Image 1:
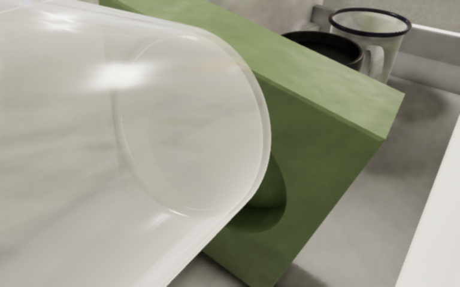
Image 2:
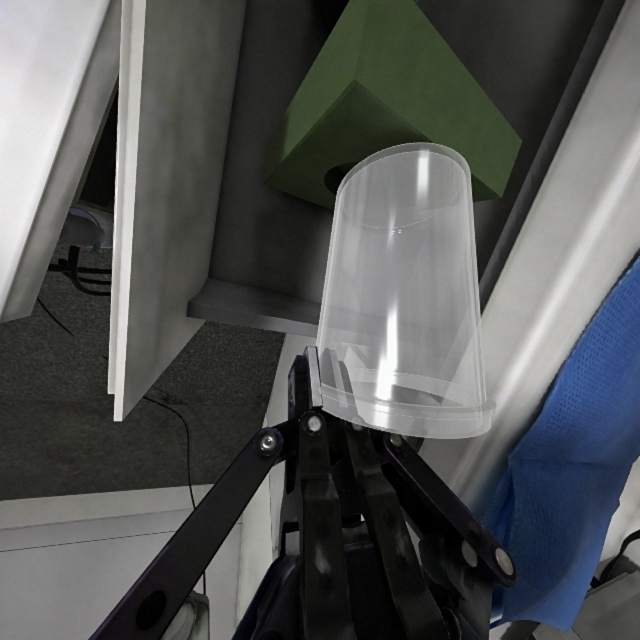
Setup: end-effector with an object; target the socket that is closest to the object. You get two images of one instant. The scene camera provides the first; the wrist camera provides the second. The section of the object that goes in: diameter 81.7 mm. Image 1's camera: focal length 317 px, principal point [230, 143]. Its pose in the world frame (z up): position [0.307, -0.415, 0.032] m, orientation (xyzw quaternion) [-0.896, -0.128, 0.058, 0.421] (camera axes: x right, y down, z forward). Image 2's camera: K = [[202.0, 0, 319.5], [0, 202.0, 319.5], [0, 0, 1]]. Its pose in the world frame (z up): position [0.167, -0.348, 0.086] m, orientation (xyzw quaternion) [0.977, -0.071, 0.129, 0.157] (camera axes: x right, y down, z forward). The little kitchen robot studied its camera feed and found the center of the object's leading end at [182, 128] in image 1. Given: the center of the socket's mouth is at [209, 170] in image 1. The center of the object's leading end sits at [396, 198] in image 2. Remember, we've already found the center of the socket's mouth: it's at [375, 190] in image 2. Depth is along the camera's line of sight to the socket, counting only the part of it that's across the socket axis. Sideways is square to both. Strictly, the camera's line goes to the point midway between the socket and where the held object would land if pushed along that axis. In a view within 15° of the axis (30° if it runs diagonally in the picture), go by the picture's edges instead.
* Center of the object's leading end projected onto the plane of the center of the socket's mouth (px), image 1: [204, 110]
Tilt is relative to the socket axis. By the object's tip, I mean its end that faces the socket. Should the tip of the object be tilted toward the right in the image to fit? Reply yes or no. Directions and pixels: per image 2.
yes
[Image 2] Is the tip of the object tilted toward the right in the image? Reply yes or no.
no
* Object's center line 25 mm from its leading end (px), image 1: [136, 142]
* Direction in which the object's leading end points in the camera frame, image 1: [0.51, -0.24, 0.83]
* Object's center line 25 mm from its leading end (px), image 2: [394, 234]
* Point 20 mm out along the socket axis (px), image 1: [184, 195]
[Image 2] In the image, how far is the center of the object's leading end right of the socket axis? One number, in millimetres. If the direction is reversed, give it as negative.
16
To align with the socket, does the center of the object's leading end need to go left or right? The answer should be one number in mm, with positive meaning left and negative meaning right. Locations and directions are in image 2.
16
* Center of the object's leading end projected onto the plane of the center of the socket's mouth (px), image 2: [402, 172]
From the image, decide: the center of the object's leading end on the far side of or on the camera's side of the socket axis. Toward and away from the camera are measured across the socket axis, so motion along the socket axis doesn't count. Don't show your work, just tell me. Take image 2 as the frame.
Camera's side
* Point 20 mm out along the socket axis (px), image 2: [369, 216]
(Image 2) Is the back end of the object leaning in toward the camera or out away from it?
toward
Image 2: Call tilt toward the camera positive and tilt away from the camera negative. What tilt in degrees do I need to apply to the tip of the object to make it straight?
+18°
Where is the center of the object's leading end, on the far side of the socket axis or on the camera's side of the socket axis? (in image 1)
Camera's side
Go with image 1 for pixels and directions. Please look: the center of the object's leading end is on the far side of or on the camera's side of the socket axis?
Camera's side
